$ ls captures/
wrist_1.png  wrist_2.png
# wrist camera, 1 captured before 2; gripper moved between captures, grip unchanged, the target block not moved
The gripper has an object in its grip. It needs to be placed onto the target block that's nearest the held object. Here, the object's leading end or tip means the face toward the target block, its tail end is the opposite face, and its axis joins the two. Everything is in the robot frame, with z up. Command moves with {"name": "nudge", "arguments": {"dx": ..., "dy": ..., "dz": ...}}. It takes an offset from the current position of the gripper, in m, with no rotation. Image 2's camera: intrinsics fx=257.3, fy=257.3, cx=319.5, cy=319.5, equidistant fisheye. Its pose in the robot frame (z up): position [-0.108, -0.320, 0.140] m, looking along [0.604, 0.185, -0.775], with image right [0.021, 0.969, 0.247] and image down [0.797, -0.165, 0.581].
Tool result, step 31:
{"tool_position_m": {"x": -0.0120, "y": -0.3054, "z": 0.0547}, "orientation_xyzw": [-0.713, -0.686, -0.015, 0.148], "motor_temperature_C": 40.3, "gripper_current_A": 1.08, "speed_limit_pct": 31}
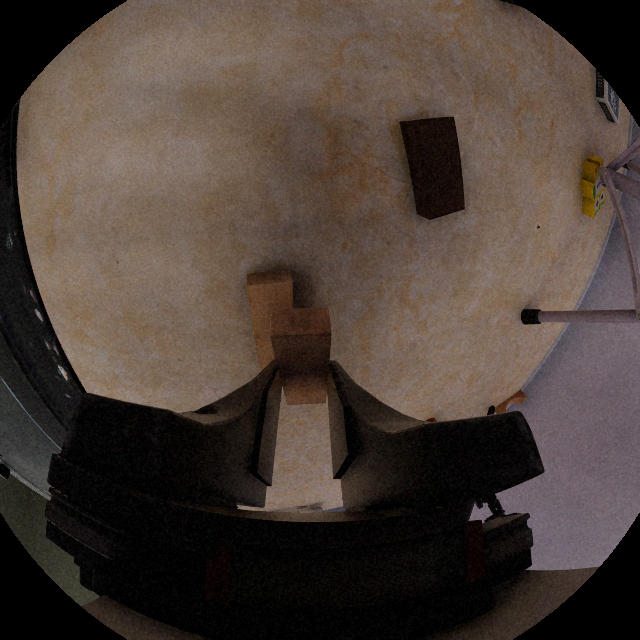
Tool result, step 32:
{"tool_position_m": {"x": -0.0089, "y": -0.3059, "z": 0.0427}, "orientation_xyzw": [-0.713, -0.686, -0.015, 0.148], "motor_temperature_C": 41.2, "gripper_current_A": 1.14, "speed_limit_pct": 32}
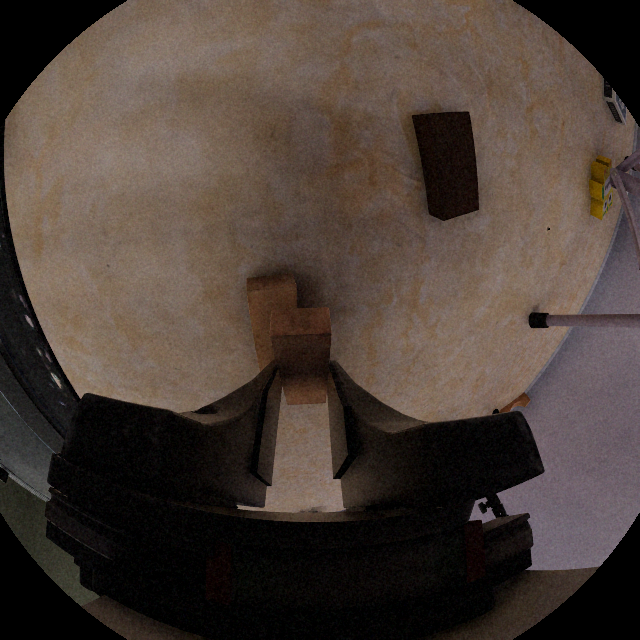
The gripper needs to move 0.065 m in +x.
{"name": "nudge", "arguments": {"dx": 0.0650, "dy": 0.0000, "dz": 0.0000}}

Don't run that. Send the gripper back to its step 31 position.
{"name": "nudge", "arguments": {"dx": -0.0031, "dy": 0.0005, "dz": 0.0120}}

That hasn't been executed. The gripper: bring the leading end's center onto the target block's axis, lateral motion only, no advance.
{"name": "nudge", "arguments": {"dx": -0.0004, "dy": -0.0135, "dz": 0.0000}}

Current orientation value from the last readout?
[-0.713, -0.686, -0.015, 0.148]
